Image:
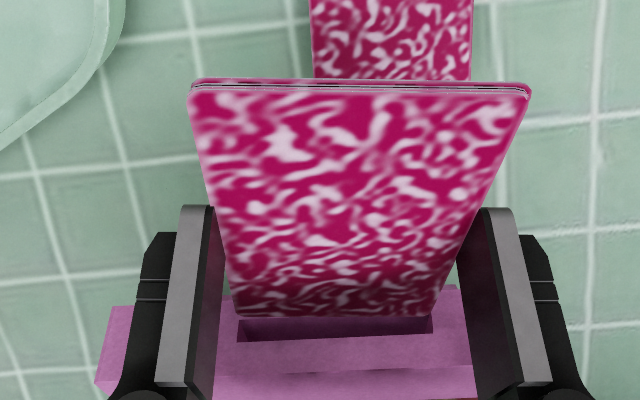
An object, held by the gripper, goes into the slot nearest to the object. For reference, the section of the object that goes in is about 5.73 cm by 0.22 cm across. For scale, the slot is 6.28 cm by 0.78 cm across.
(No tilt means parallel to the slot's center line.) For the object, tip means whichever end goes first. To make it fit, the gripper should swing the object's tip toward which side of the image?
Right
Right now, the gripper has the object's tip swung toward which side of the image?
Left
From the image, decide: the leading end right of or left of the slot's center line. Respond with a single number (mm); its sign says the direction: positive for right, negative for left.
0.1
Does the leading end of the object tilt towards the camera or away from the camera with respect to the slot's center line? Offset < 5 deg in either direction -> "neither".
neither
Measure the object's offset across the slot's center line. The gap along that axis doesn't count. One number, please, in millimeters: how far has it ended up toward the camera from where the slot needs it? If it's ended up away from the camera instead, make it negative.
+2.2 mm
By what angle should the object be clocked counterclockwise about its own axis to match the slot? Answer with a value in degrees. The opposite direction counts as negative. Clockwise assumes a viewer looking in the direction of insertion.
1
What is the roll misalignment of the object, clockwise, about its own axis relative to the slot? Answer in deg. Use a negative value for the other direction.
1
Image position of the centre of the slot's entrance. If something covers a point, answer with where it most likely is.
(334, 326)
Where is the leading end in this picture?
(333, 313)
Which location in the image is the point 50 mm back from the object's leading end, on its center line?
(345, 218)
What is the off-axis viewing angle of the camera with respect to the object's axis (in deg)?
24 deg
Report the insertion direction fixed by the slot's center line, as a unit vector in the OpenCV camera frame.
[0.06, 0.61, 0.79]
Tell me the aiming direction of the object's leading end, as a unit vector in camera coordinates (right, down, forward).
[-0.03, 0.60, 0.80]
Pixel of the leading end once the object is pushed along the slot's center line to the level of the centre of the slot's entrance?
(335, 332)
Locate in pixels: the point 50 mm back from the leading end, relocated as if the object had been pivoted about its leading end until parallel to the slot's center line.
(324, 215)
